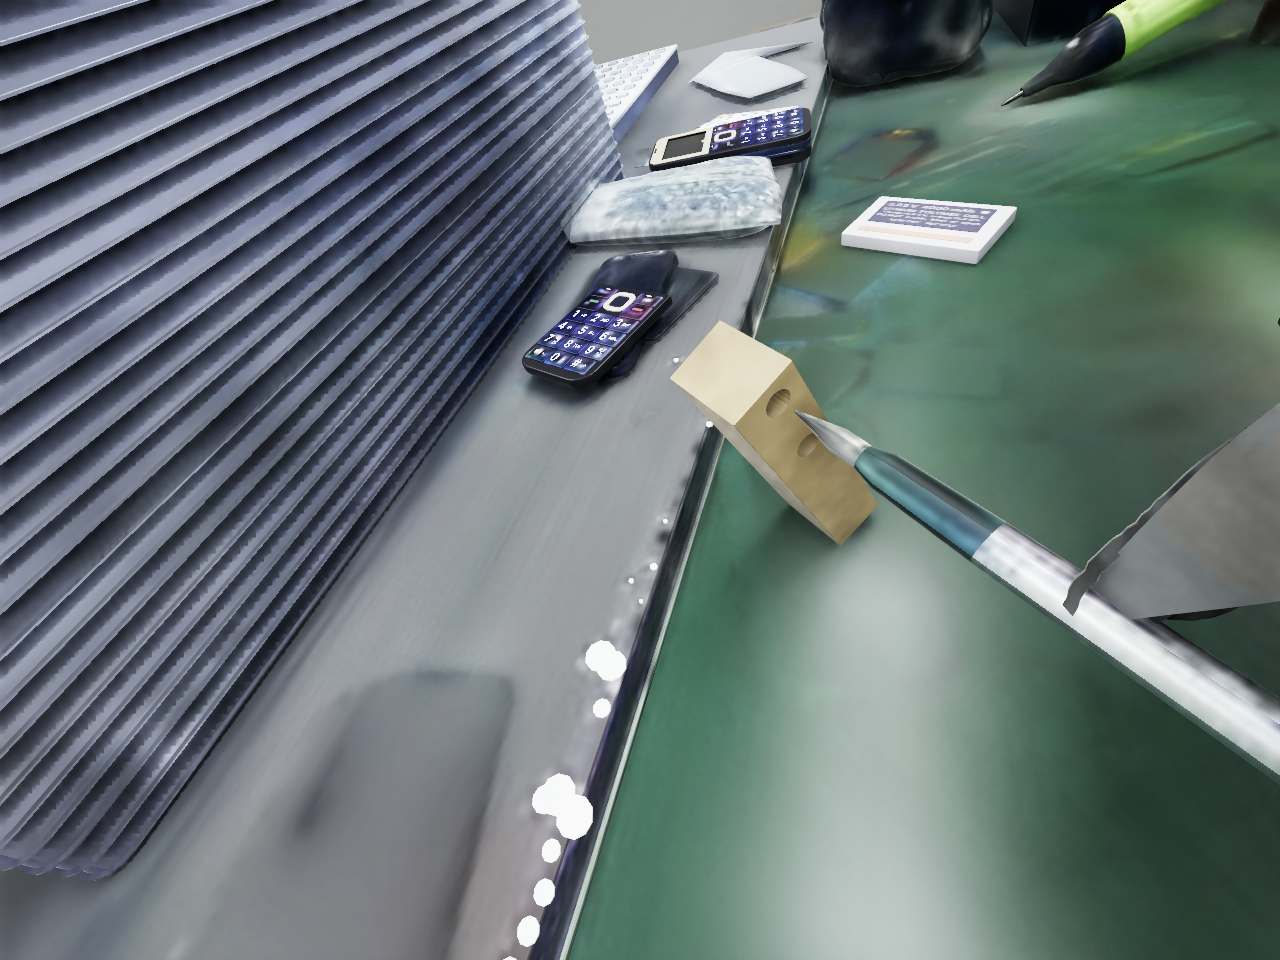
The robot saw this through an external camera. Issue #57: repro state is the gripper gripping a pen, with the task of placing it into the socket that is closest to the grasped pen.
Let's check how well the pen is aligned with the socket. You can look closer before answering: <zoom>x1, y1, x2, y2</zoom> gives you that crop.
<zoom>720, 350, 900, 530</zoom>
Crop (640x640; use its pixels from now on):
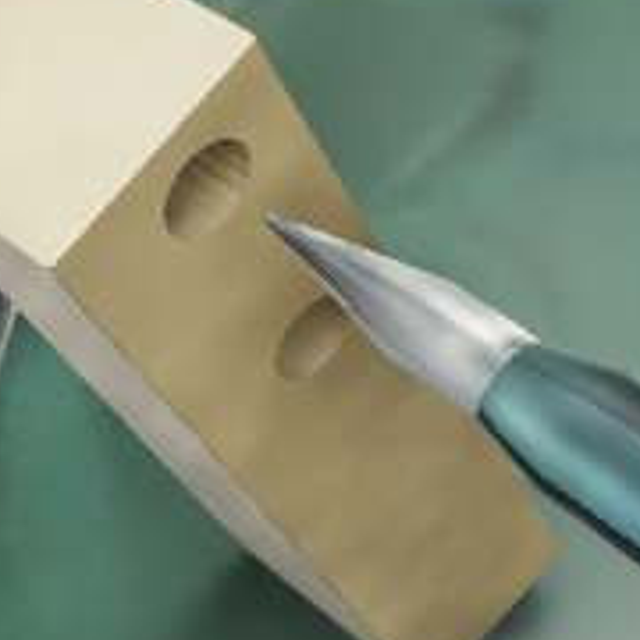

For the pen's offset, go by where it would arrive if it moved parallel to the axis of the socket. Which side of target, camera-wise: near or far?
Far.

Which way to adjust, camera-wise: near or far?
Near.

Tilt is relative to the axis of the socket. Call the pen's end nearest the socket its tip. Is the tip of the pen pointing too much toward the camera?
Yes

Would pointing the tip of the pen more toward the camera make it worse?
Yes
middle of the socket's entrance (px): (207, 190)
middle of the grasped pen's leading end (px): (269, 218)
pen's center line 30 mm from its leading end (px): (604, 446)
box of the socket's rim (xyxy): [164, 138, 250, 240]
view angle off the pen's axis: 61°
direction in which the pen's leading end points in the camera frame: [-0.56, -0.58, 0.60]
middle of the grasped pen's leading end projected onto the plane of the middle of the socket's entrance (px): (233, 195)
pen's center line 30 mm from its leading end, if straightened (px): (600, 429)
